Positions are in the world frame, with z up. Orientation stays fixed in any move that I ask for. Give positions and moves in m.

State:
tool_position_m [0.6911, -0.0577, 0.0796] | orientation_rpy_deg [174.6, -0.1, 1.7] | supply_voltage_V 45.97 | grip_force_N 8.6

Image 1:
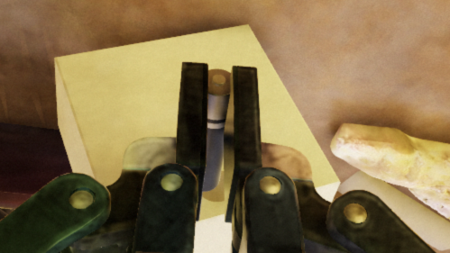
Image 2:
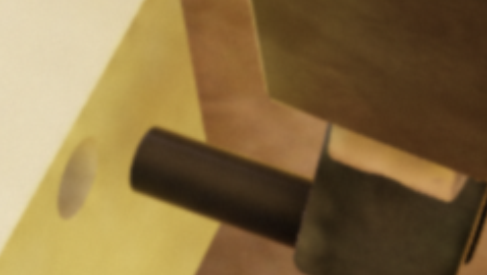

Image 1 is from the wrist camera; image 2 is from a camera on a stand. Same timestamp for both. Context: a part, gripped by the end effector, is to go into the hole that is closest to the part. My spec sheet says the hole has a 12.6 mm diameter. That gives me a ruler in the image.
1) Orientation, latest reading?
[174.6, -0.1, 1.7]
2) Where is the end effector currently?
[0.6911, -0.0577, 0.0796]
